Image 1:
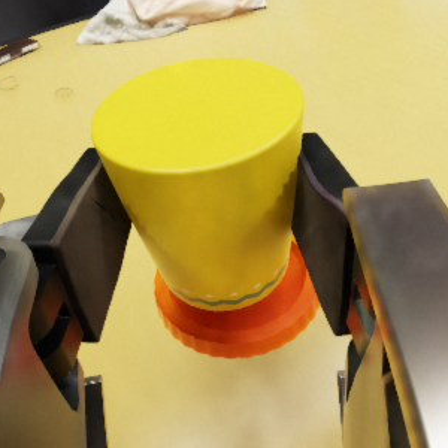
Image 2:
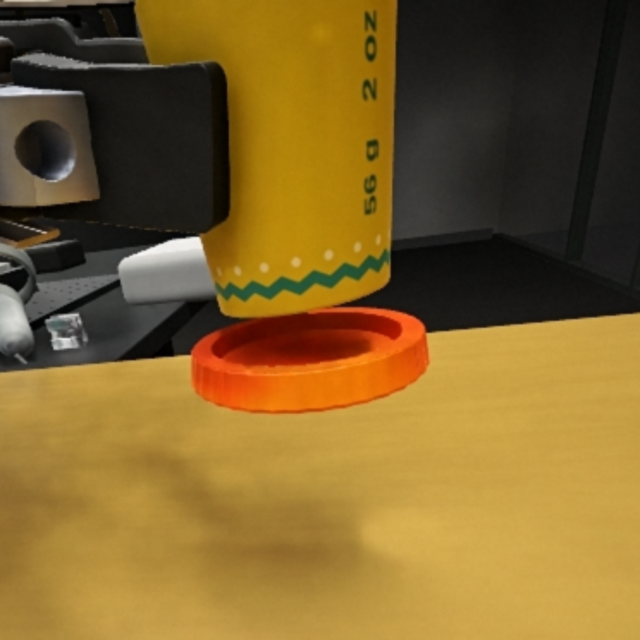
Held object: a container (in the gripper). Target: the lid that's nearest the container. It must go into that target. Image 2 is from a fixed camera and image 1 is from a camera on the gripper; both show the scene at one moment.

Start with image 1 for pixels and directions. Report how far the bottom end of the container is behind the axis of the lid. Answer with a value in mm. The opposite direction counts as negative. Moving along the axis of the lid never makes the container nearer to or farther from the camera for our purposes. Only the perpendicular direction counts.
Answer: -0.4
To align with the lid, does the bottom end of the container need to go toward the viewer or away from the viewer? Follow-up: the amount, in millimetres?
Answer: away, 0.4 mm
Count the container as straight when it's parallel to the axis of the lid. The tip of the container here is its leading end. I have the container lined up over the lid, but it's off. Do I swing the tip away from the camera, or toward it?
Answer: Toward the camera.
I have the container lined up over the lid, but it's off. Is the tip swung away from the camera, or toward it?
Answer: Away from the camera.
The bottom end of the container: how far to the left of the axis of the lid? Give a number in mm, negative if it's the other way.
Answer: 2.2
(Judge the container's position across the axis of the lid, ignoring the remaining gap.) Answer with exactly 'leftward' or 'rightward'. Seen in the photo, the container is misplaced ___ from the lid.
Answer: leftward
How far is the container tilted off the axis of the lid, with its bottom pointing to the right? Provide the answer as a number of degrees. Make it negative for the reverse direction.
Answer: -1
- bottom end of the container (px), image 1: (224, 257)
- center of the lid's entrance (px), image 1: (235, 271)
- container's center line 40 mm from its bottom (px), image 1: (201, 138)
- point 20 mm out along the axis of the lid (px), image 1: (225, 223)
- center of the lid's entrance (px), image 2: (304, 335)
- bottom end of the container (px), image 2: (303, 294)
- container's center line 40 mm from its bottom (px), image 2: (270, 48)
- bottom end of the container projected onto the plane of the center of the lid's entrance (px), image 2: (305, 332)
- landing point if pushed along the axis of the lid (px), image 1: (228, 274)
